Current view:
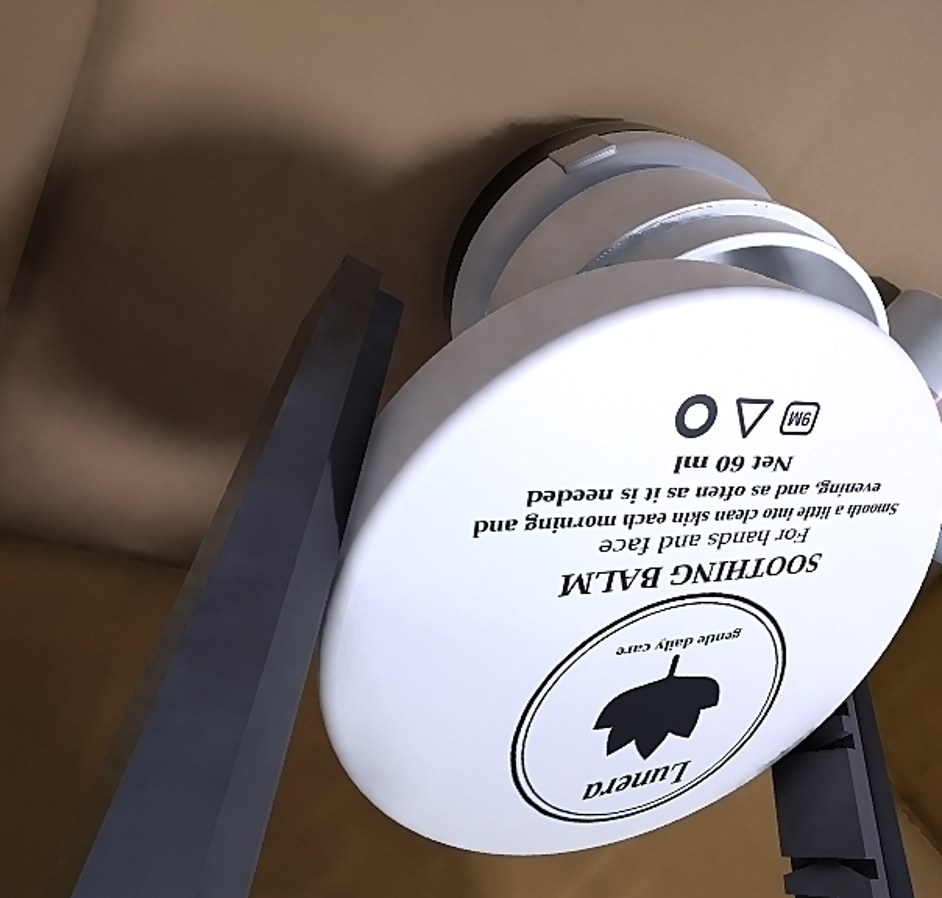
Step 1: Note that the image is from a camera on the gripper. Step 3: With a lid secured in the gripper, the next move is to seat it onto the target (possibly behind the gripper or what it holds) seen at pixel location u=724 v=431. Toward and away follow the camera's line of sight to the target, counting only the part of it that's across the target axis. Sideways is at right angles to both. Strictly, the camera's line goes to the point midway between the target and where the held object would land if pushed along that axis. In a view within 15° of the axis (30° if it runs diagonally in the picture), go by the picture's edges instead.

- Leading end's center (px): (636, 558)
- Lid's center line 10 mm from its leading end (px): (676, 613)
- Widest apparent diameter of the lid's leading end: 607 px
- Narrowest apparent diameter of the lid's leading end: 450 px
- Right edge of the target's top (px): (888, 309)
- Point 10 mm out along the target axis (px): (756, 466)
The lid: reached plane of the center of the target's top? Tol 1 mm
No
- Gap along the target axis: 25.3 mm
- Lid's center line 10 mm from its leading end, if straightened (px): (673, 623)
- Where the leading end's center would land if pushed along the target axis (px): (570, 442)
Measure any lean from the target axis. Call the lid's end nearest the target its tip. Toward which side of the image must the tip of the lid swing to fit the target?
Right
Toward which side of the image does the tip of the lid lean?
Left
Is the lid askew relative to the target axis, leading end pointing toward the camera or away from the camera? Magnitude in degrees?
Away, 5°
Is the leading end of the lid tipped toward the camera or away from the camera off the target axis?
Away
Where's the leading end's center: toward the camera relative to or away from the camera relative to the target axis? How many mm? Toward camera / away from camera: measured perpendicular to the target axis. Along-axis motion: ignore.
Toward, 17.8 mm
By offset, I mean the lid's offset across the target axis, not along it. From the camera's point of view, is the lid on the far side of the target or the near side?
The near side
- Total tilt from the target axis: 8°
